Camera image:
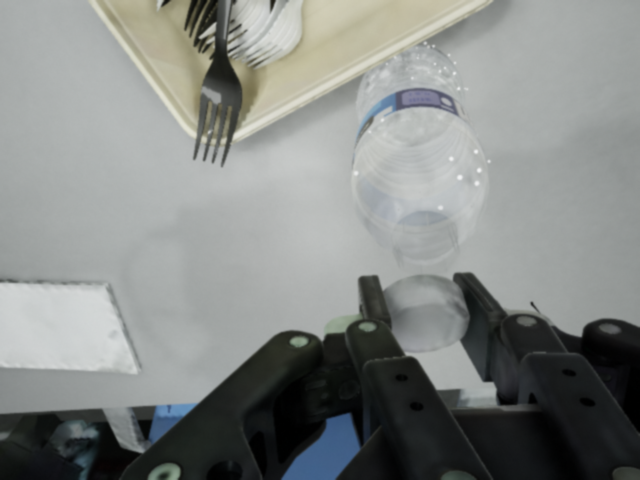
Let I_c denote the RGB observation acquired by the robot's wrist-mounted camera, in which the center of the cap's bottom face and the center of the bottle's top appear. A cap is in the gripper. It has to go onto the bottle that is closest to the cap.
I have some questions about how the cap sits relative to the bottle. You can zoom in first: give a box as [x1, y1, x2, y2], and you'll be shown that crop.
[300, 170, 510, 380]
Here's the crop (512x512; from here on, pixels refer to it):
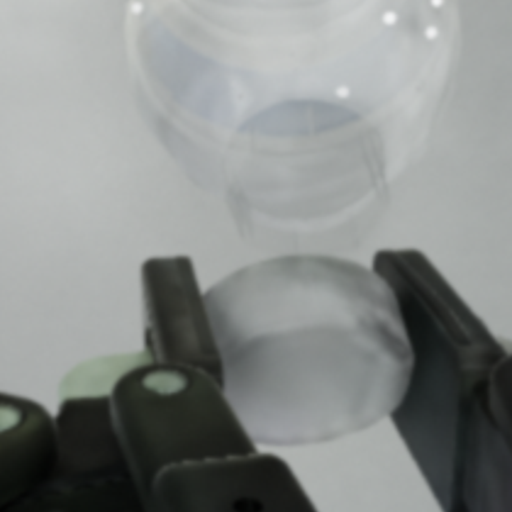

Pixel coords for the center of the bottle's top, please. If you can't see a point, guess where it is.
(306, 201)

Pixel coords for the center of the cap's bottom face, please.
(289, 319)

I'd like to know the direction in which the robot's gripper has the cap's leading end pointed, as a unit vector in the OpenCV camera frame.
[-0.02, -0.71, 0.71]

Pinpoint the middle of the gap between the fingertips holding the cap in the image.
(278, 313)

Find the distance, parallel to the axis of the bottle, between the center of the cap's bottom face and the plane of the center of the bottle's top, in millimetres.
16.9 mm

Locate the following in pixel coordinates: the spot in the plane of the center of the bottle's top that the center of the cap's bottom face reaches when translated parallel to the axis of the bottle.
(284, 245)

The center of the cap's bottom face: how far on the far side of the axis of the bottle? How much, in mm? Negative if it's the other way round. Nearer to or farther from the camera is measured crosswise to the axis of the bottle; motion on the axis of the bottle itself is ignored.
8.1

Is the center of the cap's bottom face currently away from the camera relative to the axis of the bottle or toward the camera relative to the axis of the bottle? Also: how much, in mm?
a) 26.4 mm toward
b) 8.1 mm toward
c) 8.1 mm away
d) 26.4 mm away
c

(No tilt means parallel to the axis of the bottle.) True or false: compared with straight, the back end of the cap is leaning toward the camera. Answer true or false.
false

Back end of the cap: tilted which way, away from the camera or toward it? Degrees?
Away from the camera, 12°

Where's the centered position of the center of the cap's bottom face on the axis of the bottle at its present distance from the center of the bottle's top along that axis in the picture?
(314, 273)

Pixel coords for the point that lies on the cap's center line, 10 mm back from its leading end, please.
(302, 378)

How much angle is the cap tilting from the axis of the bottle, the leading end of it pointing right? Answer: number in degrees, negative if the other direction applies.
-6

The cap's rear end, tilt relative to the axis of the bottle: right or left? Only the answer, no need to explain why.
right
